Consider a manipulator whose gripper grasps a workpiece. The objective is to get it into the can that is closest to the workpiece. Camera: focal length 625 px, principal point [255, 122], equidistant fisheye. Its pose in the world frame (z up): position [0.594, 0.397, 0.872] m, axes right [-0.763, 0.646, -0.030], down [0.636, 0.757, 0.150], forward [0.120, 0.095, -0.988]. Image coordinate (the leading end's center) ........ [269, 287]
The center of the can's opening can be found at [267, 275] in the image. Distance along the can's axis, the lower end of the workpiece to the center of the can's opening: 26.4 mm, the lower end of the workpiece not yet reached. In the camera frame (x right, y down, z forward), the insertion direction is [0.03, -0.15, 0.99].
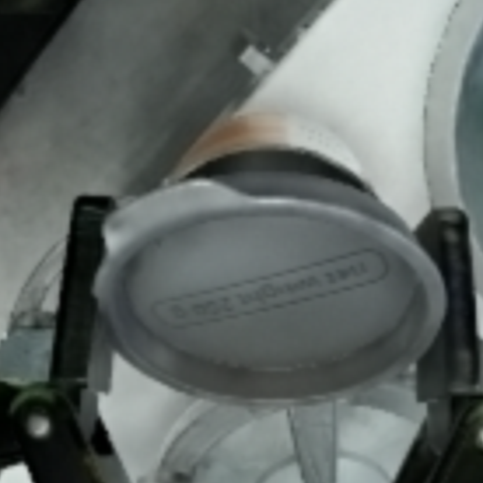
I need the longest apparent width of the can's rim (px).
256
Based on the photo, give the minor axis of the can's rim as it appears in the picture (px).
235
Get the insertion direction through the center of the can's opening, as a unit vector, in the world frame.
[0.00, 0.00, -1.00]
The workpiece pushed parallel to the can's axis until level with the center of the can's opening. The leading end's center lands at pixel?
[270, 242]
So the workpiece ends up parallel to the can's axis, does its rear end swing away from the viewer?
no
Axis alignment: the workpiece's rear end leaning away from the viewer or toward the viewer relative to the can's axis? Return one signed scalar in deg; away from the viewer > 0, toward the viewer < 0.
27.8
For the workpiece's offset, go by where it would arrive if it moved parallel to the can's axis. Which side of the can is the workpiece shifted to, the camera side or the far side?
The camera side, 8.4 mm.
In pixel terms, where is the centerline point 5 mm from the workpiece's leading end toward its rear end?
[268, 308]
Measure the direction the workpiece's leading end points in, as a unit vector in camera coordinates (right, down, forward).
[0.03, -0.59, 0.80]
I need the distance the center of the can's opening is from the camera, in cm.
15.1 cm
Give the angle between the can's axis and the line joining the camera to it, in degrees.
22.7
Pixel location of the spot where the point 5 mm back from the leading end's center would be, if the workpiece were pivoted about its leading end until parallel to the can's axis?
[269, 298]
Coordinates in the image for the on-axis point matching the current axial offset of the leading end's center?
[265, 325]
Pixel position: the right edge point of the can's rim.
[396, 276]
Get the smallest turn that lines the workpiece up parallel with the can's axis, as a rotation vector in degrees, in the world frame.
[21, -18, 0]
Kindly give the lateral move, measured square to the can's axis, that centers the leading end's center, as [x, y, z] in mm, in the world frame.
[6.0, 5.9, 0.0]
